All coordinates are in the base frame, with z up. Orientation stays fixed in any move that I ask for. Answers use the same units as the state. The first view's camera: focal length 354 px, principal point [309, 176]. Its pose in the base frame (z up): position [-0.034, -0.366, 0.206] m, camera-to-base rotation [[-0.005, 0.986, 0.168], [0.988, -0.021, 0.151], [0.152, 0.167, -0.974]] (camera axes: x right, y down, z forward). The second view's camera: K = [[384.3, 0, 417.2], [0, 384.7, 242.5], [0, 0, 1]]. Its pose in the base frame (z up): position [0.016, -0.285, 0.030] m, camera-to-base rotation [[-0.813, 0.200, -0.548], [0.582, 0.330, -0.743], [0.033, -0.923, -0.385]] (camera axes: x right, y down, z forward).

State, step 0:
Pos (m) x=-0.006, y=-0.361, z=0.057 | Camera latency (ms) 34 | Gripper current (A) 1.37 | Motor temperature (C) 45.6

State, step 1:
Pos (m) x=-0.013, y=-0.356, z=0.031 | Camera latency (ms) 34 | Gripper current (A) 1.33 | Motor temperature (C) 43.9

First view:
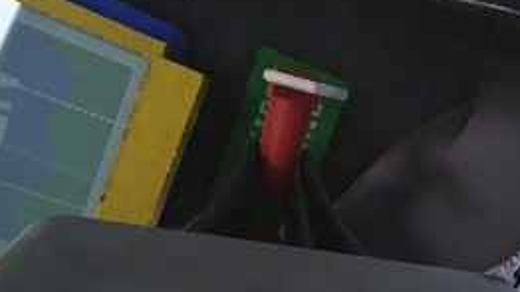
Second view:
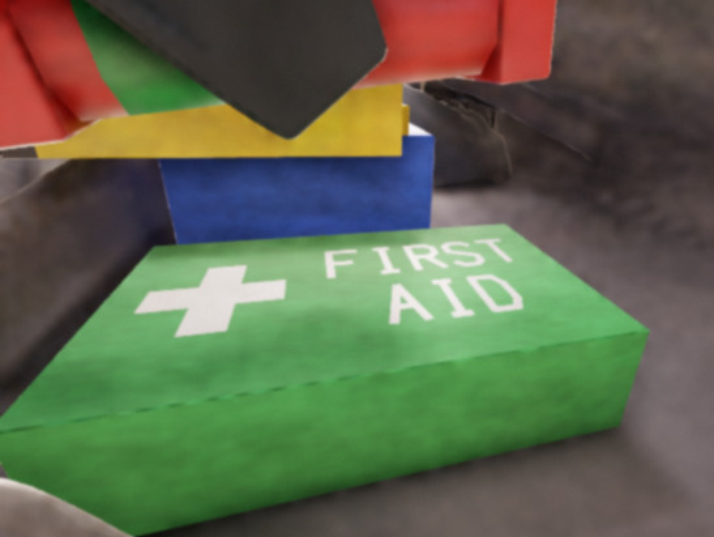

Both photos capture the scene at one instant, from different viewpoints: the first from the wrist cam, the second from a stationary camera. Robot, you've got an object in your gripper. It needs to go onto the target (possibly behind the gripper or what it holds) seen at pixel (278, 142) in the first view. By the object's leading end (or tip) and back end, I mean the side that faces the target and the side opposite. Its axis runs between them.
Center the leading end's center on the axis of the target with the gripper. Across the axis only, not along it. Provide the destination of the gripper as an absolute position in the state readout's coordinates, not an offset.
x=-0.020, y=-0.351, z=0.031
